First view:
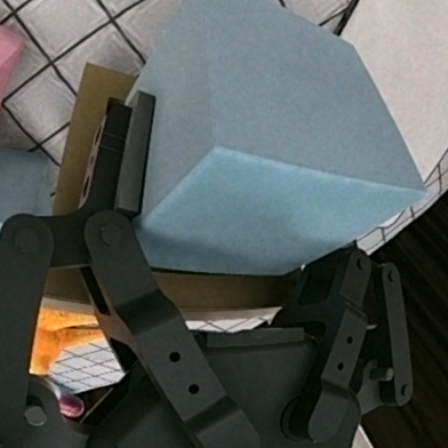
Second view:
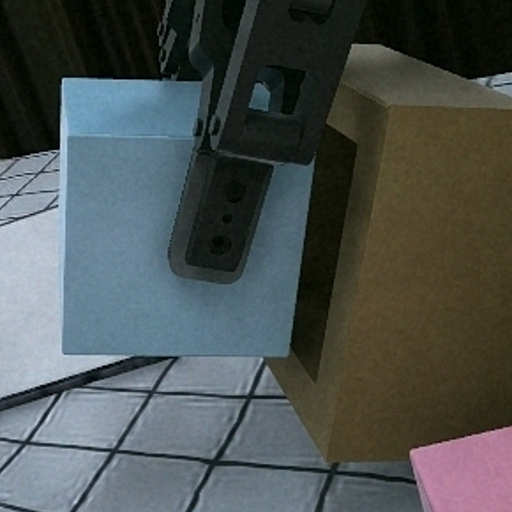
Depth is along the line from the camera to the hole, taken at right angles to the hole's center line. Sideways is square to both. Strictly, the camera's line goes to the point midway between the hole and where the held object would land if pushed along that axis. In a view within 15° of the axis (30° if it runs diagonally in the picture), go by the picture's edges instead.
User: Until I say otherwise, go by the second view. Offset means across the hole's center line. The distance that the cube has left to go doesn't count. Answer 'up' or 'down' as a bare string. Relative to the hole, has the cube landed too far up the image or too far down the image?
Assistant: up
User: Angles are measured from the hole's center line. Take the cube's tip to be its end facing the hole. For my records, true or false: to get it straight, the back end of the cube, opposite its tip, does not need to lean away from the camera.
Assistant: True
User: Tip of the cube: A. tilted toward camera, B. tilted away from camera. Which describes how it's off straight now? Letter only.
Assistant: A
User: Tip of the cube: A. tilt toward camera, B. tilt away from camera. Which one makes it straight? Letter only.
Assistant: B
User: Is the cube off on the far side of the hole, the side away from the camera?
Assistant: Yes
